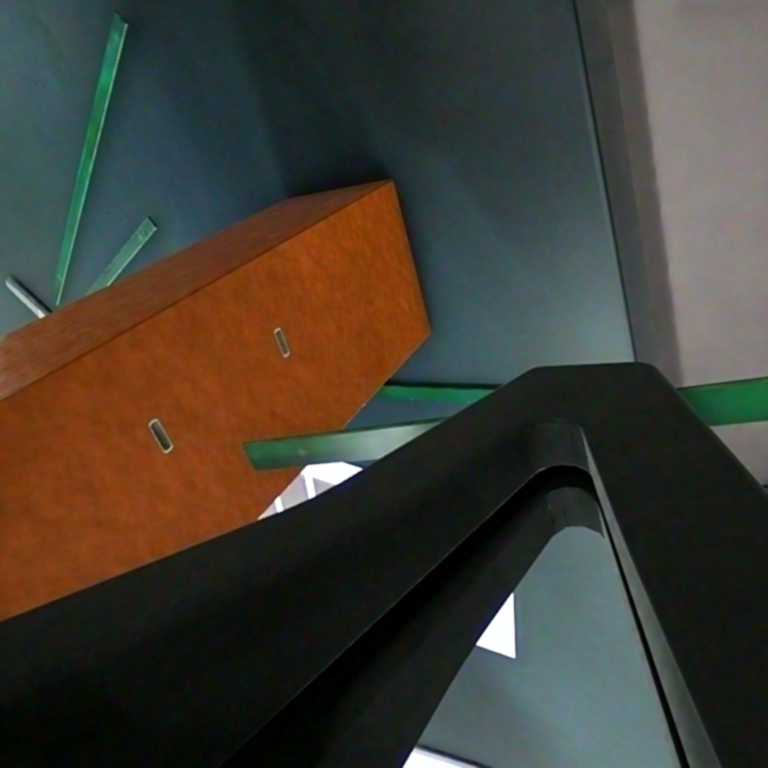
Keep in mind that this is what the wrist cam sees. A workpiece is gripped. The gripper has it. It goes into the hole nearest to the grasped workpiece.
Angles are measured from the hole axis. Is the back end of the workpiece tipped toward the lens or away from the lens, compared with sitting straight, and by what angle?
Away from the lens, 7°
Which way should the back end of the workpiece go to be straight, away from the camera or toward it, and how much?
Toward the camera, 7 degrees.
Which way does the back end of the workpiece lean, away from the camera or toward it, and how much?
Away from the camera, 7 degrees.
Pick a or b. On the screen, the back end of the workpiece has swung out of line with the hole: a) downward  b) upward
b
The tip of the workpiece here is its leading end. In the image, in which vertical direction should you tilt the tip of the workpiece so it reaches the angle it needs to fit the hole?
Up
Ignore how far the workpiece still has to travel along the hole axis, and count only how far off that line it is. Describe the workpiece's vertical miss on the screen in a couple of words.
Too far down
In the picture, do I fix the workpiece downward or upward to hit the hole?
Fix it upward in the picture.
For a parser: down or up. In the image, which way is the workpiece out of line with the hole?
down
